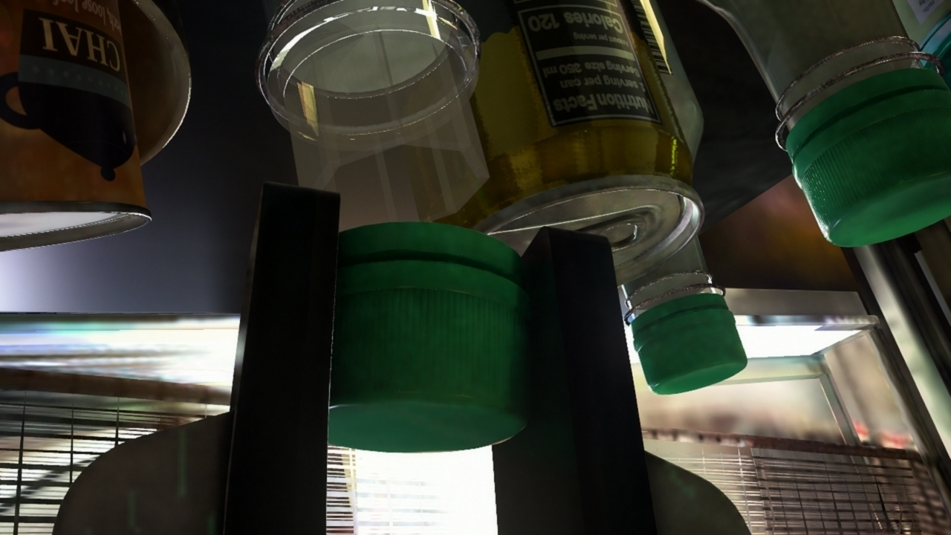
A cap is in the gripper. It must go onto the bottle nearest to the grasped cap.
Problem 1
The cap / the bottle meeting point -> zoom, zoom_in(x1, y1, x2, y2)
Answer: zoom_in(150, 0, 660, 510)
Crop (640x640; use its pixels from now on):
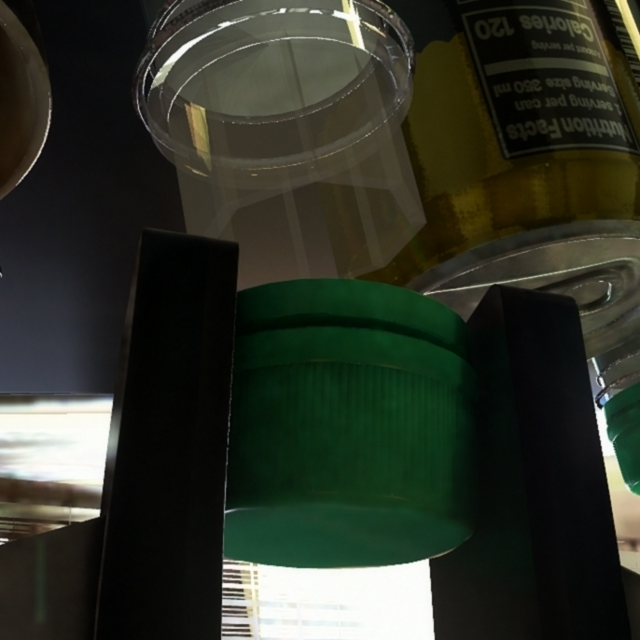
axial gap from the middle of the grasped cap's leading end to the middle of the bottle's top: 7.8 mm
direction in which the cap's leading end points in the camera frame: [-0.01, -0.91, 0.42]
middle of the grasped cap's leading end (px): (332, 341)
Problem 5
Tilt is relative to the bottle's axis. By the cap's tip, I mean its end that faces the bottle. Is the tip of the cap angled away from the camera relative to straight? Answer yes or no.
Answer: yes
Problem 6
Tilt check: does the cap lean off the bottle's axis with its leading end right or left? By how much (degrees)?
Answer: right, 12 deg
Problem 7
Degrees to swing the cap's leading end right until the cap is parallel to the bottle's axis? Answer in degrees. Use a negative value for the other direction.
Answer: -12
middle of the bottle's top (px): (311, 238)
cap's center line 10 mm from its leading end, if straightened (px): (355, 444)
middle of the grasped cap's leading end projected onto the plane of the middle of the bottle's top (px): (316, 266)
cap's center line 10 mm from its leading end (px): (330, 446)
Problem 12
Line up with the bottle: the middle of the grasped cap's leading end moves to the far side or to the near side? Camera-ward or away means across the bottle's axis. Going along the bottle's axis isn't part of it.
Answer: near side
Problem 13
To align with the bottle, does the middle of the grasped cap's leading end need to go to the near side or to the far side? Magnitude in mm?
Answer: near side, 5.5 mm
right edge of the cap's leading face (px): (471, 338)
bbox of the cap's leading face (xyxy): [191, 276, 471, 391]
